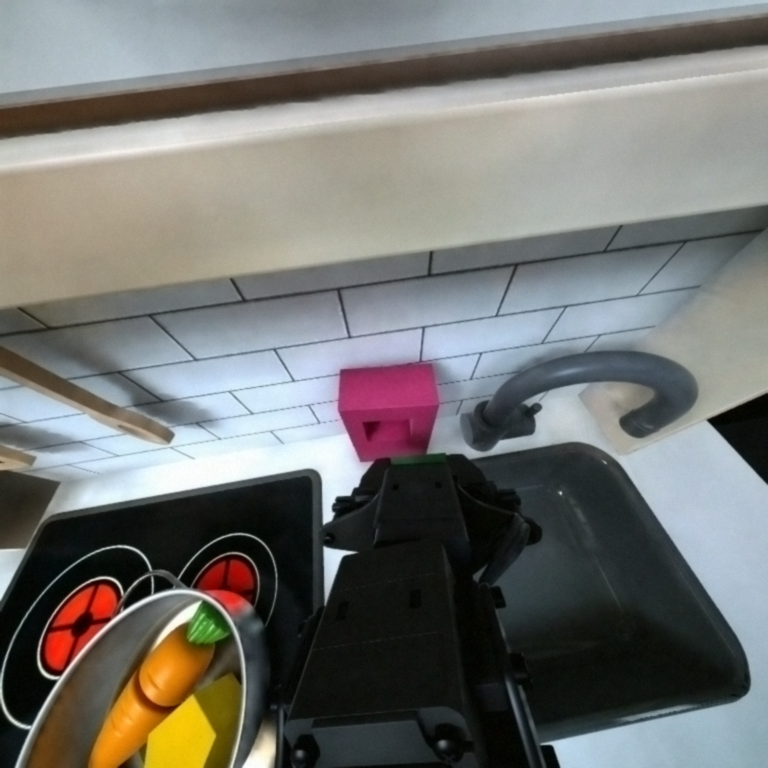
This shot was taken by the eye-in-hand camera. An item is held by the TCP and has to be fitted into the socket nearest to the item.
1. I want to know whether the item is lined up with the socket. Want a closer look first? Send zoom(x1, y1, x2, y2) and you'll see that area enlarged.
zoom(310, 360, 480, 530)
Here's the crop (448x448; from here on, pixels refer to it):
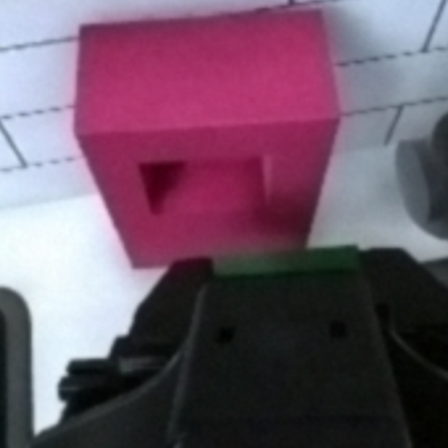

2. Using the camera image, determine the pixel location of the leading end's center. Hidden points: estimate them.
(285, 256)

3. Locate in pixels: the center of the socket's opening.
(207, 187)

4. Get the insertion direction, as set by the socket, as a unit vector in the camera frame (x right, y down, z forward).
[-0.04, -0.83, 0.55]

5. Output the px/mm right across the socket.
3.3

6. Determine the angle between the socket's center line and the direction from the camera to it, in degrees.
67

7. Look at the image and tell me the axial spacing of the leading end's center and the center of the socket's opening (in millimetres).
23.5

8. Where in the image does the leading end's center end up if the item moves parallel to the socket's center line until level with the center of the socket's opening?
(276, 177)

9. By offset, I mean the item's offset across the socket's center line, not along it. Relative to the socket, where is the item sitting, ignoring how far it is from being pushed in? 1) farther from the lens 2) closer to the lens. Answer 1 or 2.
2

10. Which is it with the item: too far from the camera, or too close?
Too close to the camera, 3.4 mm.

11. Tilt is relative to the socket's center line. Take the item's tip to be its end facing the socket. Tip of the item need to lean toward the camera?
No

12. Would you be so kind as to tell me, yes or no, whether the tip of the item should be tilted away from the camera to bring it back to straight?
Yes

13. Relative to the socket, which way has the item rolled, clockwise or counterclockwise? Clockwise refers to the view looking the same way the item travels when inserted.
counterclockwise
